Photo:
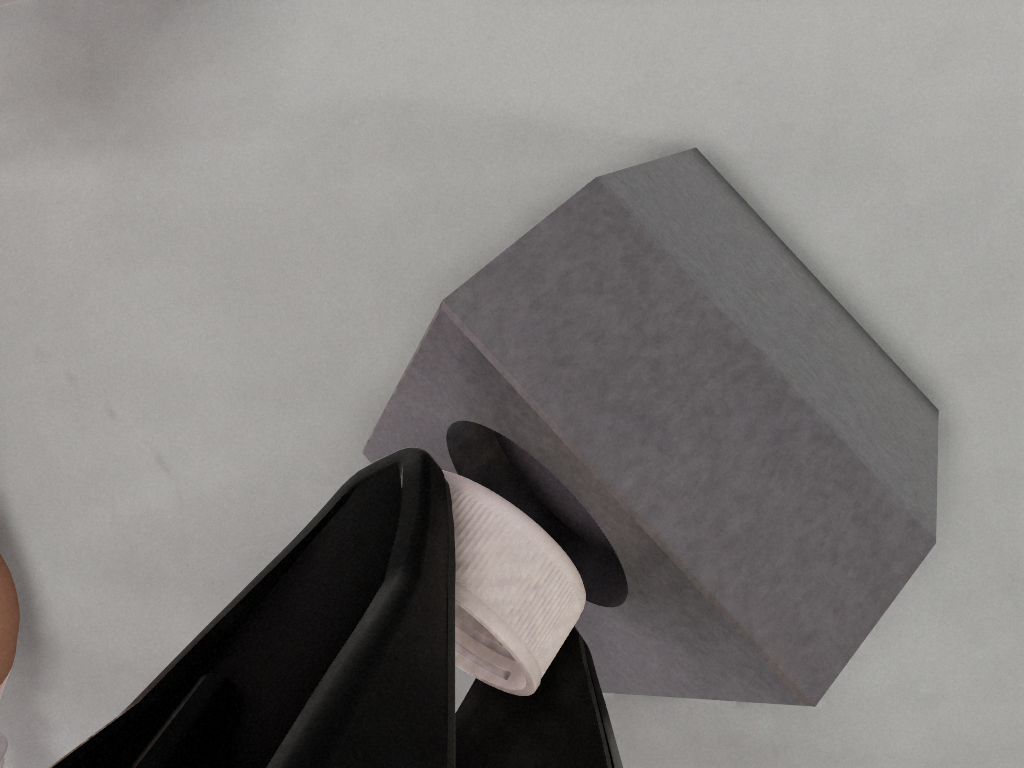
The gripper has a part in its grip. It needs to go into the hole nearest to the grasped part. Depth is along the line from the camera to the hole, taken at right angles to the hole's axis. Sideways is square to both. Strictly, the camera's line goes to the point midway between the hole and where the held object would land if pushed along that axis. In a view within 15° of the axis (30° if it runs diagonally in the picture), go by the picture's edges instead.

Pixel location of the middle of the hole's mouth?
[532, 516]
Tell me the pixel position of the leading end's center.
[497, 537]
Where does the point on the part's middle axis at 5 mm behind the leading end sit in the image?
[476, 566]
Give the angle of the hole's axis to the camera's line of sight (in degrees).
72°
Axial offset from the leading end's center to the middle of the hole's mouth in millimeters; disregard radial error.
6.0 mm
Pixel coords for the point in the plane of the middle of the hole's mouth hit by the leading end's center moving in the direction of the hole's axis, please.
[528, 508]
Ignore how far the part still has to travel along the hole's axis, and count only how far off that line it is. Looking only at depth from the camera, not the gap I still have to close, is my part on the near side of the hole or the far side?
It's on the near side.
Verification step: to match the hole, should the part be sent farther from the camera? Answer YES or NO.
YES
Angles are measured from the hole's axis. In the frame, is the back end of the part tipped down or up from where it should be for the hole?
down
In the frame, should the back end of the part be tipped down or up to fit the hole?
up
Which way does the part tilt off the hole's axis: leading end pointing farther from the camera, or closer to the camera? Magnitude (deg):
farther, 3°
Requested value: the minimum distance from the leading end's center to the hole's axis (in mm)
1.6 mm
